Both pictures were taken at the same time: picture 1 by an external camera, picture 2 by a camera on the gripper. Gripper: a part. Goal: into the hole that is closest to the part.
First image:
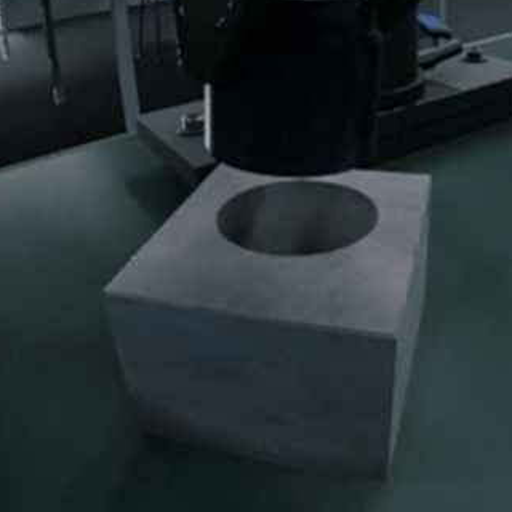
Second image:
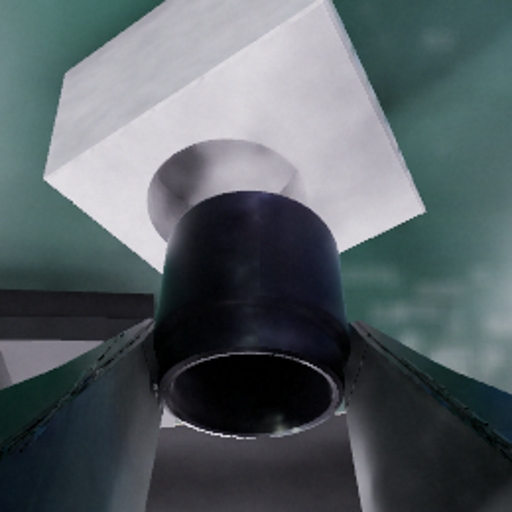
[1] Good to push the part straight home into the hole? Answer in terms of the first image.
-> No. Swing the part's rear end 4° left and 3° toward the camera, pivoting on its leading end. Shift the part 0.7 mm right and 5.2 mm away from the camera. Then guide it straight in.
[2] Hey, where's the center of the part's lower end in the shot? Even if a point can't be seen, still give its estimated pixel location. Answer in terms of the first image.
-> [290, 149]
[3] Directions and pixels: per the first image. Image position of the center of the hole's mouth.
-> [296, 213]
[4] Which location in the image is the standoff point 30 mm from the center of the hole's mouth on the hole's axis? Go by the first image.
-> [290, 99]
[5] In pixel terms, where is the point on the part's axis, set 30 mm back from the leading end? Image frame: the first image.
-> [293, 18]
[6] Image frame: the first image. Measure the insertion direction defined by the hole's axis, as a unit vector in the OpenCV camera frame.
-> [0.05, 0.93, 0.36]
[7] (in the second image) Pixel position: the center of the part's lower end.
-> [254, 256]
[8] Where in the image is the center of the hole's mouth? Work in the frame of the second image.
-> [230, 209]
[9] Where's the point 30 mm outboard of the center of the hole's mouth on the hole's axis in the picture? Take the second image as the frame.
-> [241, 304]
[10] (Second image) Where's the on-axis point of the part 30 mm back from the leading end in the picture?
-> [254, 372]
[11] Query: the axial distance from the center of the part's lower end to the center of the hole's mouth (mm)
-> 19.6 mm
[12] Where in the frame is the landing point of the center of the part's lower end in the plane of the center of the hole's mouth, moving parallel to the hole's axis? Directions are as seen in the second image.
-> [246, 198]
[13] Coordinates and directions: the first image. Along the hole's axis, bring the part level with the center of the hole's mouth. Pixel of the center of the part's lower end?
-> [294, 224]
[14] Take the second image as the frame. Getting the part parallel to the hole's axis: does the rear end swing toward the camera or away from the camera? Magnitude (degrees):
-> Away, 1°
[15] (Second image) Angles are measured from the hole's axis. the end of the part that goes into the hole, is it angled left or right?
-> right
